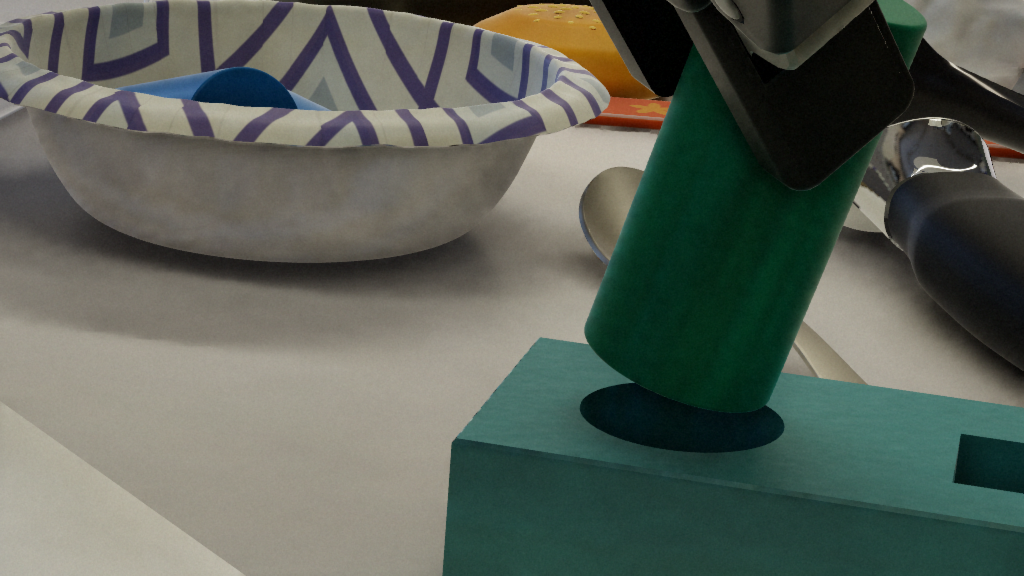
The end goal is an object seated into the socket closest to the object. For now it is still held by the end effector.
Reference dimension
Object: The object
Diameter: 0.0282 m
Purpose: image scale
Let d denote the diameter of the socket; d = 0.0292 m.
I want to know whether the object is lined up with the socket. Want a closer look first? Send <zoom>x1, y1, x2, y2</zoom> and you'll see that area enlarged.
<zoom>430, 70, 870, 510</zoom>
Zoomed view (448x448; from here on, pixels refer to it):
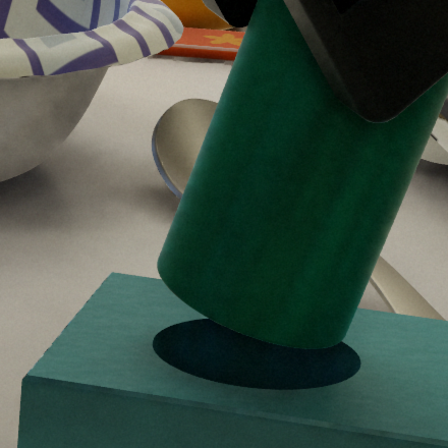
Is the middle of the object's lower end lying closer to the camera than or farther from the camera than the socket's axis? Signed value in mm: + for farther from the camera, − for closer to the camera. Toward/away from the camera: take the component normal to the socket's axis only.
2
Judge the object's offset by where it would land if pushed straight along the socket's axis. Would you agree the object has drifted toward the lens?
No
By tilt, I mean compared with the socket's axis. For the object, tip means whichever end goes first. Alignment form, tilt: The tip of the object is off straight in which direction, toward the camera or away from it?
The tip is off straight by 3.2° away from the camera.
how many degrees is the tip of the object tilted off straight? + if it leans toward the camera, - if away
-3.2°
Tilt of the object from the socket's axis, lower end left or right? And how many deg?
15.3° left
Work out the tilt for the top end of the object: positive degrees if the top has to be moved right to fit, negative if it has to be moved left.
-15.3°
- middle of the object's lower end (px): [250, 299]
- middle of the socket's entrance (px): [256, 352]
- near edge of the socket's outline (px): [253, 388]
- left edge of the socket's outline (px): [152, 341]
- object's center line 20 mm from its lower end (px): [301, 172]
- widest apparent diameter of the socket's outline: 209 px
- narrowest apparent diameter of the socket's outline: 69 px
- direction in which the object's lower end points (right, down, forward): [-0.33, 0.88, 0.34]
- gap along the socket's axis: 7 mm
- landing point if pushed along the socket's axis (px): [246, 345]
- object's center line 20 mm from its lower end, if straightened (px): [264, 161]
